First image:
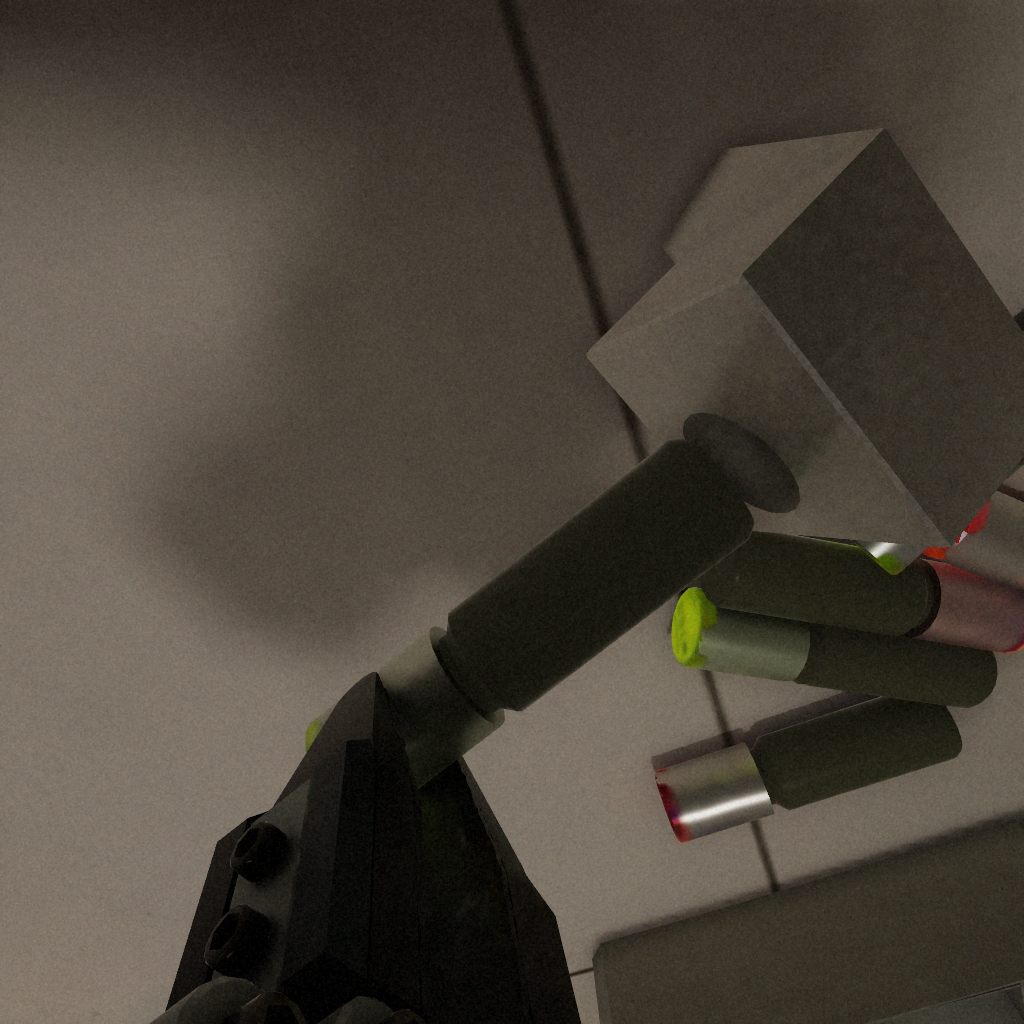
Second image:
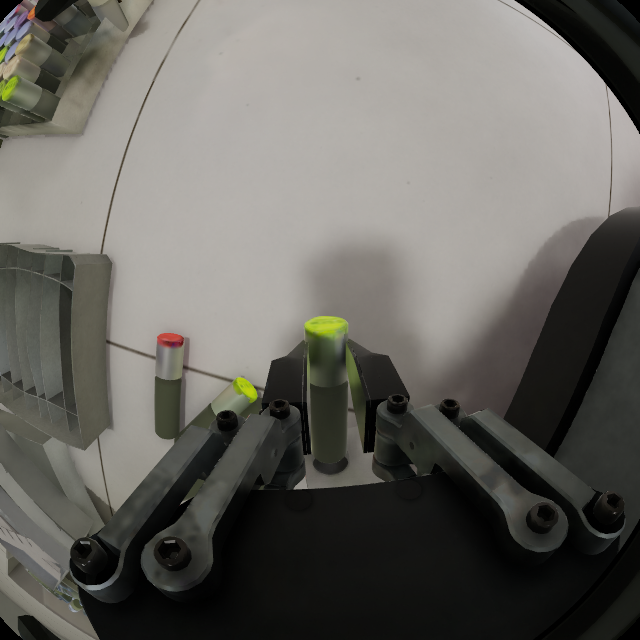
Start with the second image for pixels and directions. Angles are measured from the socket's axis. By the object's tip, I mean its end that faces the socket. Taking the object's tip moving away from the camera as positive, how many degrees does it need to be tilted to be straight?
17°

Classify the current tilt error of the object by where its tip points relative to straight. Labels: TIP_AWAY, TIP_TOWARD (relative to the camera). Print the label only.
TIP_TOWARD

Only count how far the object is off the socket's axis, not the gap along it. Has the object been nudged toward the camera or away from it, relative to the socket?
Away from it

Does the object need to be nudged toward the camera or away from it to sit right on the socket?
Toward it

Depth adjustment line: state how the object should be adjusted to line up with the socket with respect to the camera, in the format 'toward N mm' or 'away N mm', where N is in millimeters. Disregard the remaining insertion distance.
toward 1.6 mm
